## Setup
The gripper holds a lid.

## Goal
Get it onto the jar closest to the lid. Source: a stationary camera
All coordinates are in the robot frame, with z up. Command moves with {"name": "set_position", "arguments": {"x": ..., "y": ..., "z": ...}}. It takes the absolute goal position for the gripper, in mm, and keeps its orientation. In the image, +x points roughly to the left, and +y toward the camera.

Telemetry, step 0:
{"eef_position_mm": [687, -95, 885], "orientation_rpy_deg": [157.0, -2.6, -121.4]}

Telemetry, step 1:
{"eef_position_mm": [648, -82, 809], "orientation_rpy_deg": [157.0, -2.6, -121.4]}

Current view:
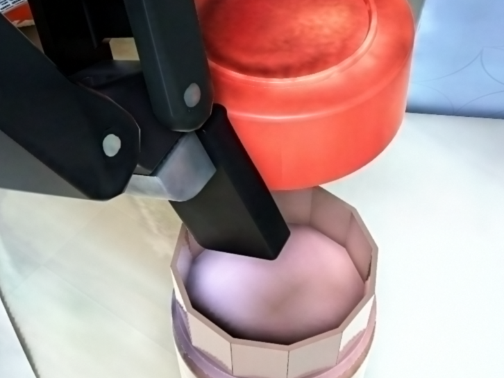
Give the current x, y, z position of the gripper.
[648, -82, 809]
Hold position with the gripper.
{"name": "set_position", "arguments": {"x": 648, "y": -82, "z": 809}}
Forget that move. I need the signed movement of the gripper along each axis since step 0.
[-39, 13, -76]
